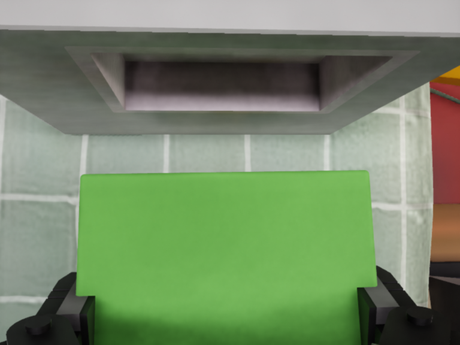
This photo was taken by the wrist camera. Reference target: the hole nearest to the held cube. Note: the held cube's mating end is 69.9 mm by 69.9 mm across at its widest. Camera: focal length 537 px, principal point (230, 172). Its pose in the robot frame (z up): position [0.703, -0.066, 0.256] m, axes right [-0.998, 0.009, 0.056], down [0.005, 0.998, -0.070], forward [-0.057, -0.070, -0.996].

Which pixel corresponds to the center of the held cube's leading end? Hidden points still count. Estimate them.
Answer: (222, 194)
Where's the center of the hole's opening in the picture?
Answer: (232, 88)
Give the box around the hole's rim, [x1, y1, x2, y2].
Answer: [88, 52, 394, 111]
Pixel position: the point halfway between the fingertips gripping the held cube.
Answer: (225, 286)
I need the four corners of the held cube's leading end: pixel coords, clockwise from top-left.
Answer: (79, 171), (369, 169), (314, 209), (124, 211)
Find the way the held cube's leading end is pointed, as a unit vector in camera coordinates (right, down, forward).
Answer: [-0.02, -0.98, 0.21]
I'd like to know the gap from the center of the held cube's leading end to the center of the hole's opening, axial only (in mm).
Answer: 31
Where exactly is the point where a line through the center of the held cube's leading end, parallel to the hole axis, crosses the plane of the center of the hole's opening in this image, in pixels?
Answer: (221, 93)
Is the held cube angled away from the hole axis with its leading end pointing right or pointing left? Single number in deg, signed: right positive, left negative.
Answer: 0
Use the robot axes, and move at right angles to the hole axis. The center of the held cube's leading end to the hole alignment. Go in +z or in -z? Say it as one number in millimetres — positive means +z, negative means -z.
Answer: 6
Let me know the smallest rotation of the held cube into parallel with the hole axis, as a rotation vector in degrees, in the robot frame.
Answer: [-8, 0, 0]
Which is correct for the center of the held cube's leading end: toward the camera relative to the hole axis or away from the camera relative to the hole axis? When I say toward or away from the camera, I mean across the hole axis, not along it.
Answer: away
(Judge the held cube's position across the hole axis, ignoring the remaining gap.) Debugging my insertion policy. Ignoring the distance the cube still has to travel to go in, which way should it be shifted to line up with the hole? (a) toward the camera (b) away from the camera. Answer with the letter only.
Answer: a
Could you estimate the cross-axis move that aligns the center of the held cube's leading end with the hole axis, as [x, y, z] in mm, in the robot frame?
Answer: [-2.9, 0.0, 6.1]
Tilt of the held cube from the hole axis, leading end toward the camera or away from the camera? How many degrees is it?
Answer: 8° away
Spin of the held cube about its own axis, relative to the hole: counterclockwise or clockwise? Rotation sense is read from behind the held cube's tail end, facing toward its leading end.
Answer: counterclockwise
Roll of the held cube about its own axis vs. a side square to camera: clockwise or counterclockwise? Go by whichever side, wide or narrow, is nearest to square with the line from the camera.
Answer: clockwise
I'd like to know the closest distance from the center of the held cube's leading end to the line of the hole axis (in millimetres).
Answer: 7
